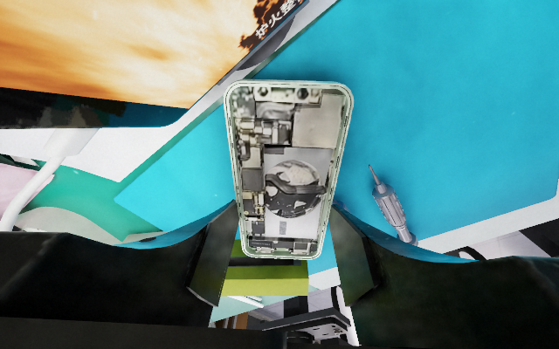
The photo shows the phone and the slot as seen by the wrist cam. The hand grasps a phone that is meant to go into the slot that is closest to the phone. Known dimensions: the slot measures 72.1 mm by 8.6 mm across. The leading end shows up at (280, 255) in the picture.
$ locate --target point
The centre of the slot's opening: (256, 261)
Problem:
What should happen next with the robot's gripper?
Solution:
Tilt the phone's tail end 6.5° left and 3.2° closer to the camera, pivoting on its leading end. Shift the phone 23.4 mm left and 6.7 mm farther from the camera. Then slide it straight in.
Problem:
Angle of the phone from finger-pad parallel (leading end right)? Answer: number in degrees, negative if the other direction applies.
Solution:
-0.7
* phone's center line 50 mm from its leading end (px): (282, 216)
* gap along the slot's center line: 11.0 mm
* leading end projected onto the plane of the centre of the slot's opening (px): (281, 261)
